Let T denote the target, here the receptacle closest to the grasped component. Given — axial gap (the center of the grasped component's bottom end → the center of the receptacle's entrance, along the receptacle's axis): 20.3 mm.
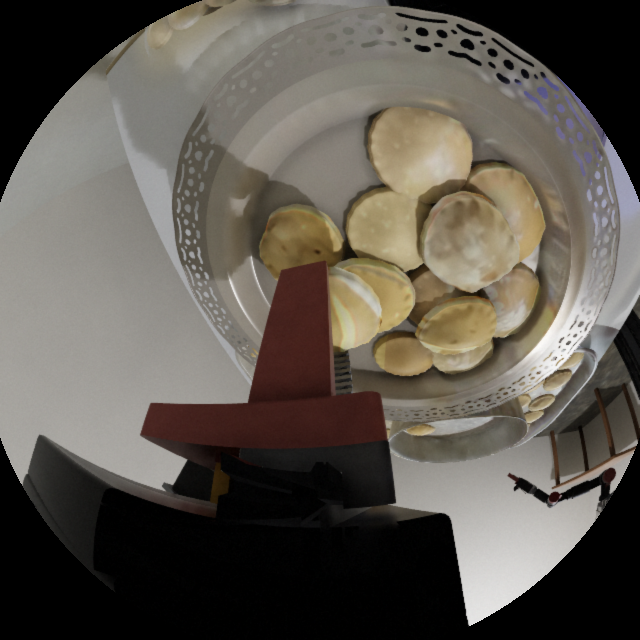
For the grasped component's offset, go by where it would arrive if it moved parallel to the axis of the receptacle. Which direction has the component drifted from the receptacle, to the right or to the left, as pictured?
It has drifted to the left.
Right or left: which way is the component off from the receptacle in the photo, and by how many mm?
Left, 23.0 mm
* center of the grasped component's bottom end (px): [332, 315]
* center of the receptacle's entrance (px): [380, 300]
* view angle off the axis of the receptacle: 38°
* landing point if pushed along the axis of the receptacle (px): [340, 291]
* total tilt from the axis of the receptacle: 6°
